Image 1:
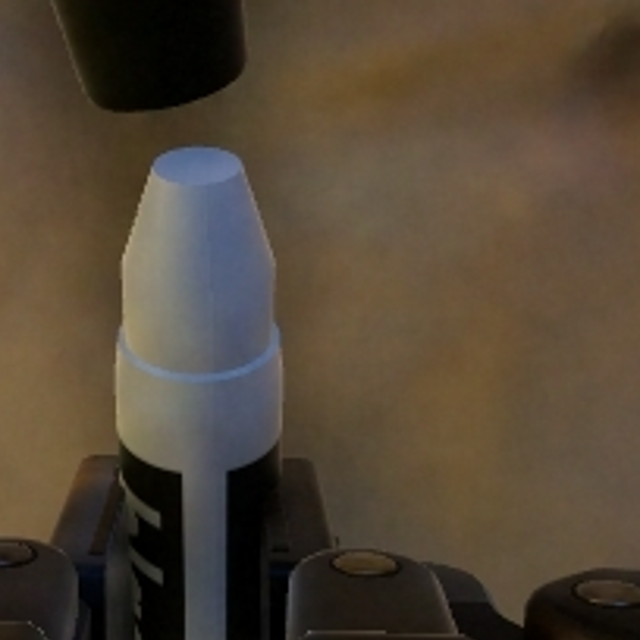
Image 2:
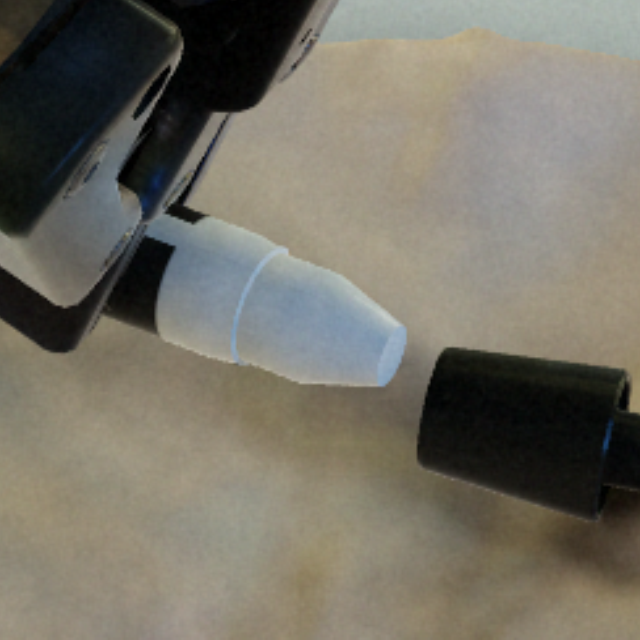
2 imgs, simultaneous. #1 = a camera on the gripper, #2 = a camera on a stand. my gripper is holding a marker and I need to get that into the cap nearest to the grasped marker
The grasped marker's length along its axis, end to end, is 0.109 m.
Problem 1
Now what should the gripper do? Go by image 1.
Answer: Swing the marker's rear end 11° to the right, pivoting on its leading end. Move the marker 1.0 mm to the left and 10.1 mm further from the camera. Then push it straight in.

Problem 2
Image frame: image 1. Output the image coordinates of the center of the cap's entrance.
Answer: (166, 76)

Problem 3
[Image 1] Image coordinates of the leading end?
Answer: (197, 165)

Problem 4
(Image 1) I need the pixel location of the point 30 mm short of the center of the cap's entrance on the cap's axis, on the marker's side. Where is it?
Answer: (223, 336)

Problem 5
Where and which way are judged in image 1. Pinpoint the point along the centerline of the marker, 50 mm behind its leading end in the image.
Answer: (200, 576)

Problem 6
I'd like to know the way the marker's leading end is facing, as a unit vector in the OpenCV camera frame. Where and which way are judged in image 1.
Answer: [-0.04, -0.84, -0.54]

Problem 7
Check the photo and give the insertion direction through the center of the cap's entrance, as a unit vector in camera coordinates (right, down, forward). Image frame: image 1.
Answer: [-0.22, -0.82, -0.53]

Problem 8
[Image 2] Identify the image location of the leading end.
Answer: (391, 356)

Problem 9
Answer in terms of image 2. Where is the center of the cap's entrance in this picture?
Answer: (434, 407)

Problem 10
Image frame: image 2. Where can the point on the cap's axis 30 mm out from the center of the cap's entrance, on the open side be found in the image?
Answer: (209, 357)

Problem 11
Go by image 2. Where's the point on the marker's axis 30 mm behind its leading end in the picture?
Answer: (181, 275)

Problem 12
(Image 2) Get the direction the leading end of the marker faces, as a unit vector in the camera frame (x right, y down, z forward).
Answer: [0.88, 0.33, -0.34]

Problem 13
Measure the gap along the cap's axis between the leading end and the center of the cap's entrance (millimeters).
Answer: 4.9 mm

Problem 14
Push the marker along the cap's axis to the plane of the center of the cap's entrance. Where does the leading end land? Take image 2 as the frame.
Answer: (430, 364)

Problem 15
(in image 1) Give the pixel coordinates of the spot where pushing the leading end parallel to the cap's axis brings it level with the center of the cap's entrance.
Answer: (186, 115)
